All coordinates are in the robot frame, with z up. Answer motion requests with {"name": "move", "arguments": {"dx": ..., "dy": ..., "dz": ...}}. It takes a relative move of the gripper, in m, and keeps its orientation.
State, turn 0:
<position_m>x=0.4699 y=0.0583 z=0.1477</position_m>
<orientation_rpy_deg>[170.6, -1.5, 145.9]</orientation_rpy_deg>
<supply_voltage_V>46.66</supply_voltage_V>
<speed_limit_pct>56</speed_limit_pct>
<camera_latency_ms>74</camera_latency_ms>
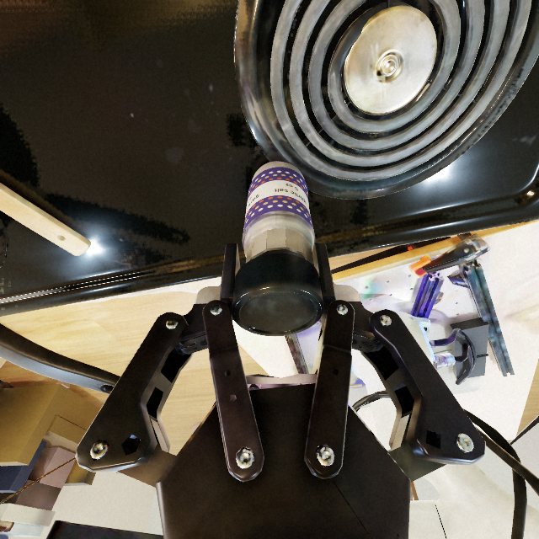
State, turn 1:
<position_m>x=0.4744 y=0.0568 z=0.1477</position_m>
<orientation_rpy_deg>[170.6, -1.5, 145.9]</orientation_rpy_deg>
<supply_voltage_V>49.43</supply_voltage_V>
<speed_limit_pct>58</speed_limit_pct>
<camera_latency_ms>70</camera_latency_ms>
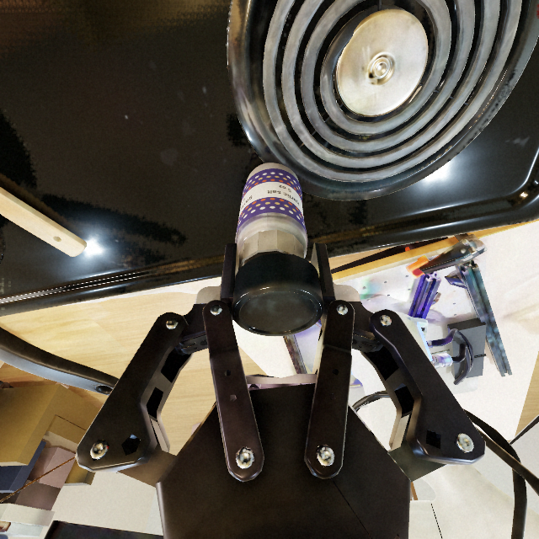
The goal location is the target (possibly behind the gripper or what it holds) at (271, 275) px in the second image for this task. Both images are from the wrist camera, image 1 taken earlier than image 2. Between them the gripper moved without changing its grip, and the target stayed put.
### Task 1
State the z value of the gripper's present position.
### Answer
0.1477 m

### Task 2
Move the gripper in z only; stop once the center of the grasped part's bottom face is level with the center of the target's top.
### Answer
{"name": "move", "arguments": {"dx": 0.0000, "dy": 0.0000, "dz": -0.0079}}

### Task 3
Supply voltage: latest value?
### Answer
49.43 V
